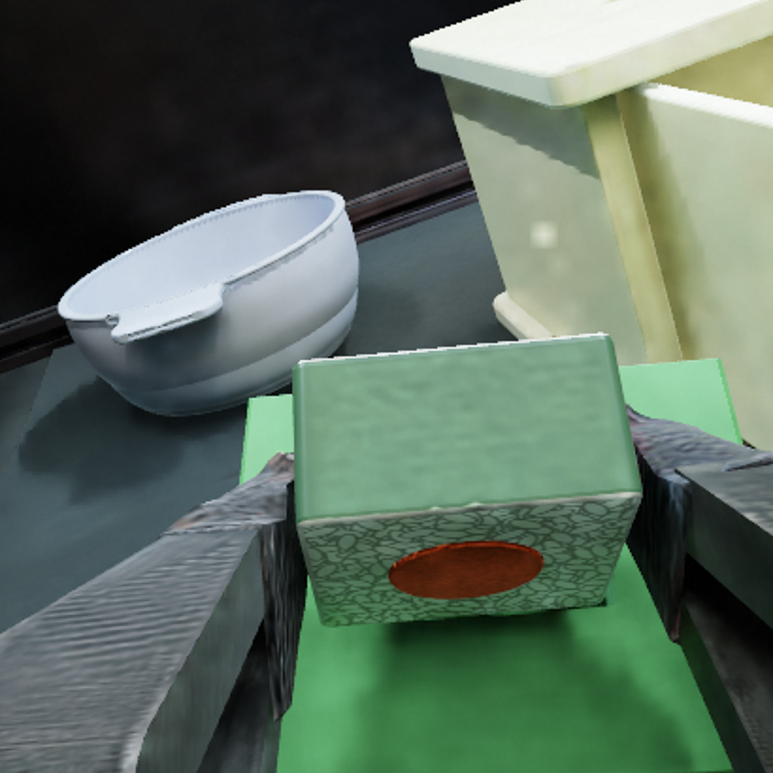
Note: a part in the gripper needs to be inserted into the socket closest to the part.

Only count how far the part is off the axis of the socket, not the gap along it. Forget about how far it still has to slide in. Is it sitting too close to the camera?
Yes
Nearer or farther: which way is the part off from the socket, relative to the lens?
Nearer
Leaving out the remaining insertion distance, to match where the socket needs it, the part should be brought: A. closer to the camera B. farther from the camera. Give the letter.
B
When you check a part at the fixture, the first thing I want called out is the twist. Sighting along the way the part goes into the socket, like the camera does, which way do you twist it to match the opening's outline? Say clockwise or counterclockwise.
clockwise
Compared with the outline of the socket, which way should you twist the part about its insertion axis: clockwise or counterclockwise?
Twist it clockwise.
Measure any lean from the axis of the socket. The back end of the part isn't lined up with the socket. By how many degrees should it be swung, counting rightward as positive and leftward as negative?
-4°
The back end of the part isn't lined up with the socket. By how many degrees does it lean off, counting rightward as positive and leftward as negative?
+4°
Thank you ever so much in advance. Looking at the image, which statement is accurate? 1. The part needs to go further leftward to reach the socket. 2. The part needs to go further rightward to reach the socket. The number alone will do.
2
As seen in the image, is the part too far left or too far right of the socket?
Too far left
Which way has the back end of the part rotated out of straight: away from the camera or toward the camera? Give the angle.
Toward the camera, 12°
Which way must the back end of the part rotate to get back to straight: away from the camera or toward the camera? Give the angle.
Away from the camera, 12°
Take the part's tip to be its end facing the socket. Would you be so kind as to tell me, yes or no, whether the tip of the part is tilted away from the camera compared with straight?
Yes
